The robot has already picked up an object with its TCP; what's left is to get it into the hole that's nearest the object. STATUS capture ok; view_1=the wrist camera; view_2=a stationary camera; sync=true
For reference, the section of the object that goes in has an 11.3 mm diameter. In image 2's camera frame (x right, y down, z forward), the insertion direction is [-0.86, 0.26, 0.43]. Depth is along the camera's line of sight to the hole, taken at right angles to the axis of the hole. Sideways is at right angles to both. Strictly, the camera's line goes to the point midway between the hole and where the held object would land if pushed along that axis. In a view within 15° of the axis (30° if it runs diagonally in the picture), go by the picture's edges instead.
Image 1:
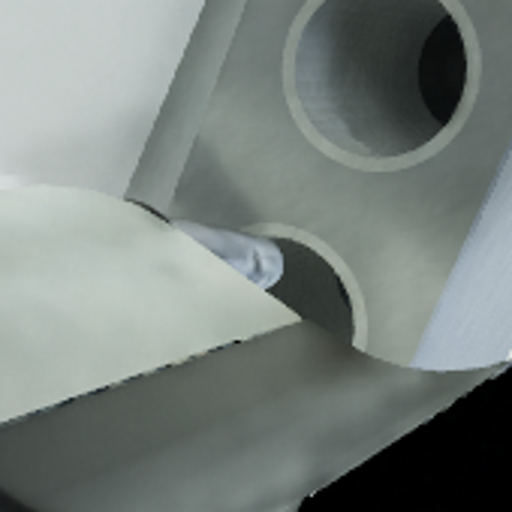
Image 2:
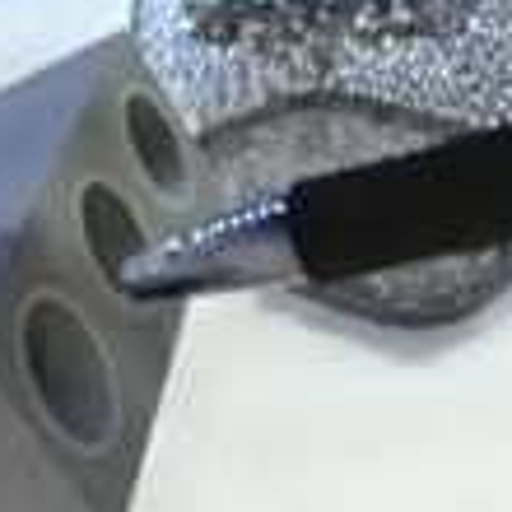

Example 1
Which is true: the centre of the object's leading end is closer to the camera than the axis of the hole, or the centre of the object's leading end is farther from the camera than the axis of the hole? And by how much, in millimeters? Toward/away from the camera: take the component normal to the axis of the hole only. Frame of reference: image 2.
2.8 mm closer

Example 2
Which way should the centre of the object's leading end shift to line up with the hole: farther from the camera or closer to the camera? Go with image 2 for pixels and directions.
Farther

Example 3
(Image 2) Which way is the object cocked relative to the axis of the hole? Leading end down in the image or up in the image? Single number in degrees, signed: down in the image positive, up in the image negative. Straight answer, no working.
-6

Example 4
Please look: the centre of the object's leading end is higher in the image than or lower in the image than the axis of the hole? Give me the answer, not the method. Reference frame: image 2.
Lower
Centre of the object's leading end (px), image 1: [261, 263]
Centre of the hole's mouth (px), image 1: [273, 320]
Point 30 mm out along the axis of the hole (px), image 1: [86, 392]
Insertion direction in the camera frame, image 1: [0.51, -0.06, 0.86]
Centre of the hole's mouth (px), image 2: [119, 244]
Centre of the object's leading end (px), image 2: [130, 282]
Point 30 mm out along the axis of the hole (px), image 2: [379, 137]
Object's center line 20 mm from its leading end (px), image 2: [312, 233]
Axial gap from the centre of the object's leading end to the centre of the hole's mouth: 0.8 mm
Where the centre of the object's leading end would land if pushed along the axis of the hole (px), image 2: [124, 284]
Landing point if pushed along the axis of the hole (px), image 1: [265, 261]

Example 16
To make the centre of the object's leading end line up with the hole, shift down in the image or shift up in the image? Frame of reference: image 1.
Down

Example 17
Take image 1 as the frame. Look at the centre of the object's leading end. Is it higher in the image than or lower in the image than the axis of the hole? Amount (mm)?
4.9 mm higher

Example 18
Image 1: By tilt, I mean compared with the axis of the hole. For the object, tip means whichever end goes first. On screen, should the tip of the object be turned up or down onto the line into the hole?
up

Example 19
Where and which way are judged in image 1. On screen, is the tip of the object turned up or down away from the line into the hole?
down
